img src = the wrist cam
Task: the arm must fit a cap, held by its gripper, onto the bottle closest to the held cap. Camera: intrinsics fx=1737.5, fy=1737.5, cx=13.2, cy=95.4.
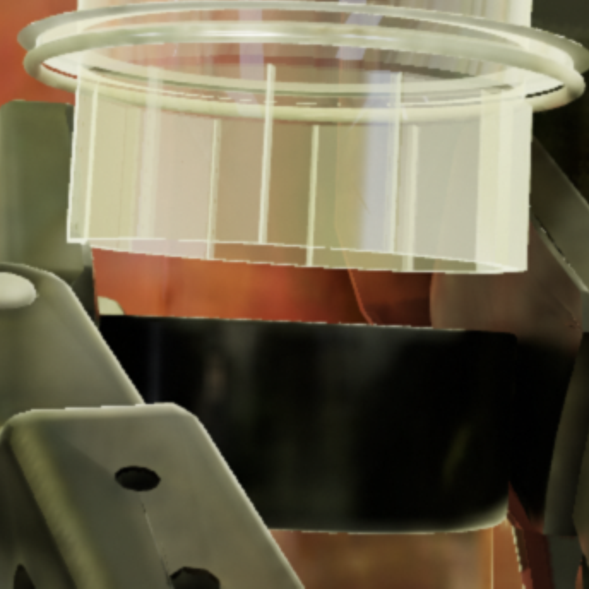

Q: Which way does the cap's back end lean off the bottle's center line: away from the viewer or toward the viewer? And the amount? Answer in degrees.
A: 0°
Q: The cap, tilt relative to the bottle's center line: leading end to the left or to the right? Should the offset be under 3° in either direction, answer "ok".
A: ok
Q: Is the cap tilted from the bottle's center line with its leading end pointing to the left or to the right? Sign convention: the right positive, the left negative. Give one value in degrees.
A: -1
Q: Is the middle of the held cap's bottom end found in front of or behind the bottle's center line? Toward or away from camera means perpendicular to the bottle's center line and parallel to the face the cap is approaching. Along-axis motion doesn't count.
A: behind
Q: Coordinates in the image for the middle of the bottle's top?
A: (287, 256)
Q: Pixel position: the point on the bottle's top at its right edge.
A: (521, 271)
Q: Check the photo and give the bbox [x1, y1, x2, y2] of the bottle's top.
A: [65, 237, 519, 273]
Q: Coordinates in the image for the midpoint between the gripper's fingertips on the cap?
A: (249, 198)
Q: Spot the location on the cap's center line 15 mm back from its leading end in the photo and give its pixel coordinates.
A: (272, 495)
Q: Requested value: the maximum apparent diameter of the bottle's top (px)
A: 455 px
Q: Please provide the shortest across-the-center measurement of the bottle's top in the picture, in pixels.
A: 21 px
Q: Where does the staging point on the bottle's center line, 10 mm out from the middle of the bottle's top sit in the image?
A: (280, 388)
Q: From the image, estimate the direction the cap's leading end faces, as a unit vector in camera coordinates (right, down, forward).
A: [0.05, -0.99, 0.13]
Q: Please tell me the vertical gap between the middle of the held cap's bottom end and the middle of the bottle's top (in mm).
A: 4.9 mm
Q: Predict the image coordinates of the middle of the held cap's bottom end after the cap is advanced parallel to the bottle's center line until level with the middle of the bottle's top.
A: (280, 267)
